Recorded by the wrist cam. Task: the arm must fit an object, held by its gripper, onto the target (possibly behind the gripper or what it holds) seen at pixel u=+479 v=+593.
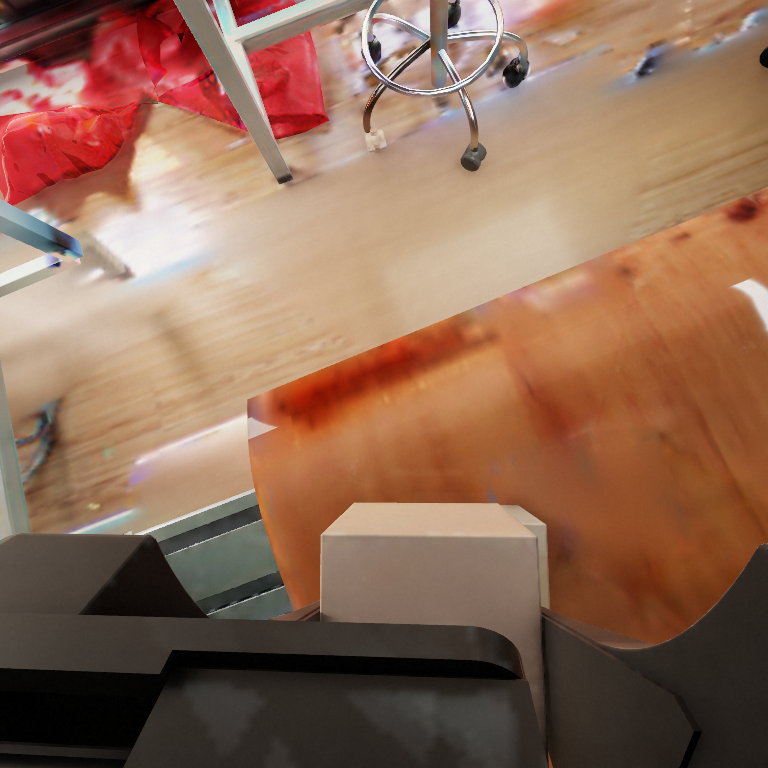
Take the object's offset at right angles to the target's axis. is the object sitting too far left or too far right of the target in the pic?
too far left
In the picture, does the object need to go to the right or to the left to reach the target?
It needs to go to the right.
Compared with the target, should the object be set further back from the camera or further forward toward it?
Further back
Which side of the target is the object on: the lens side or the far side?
the lens side
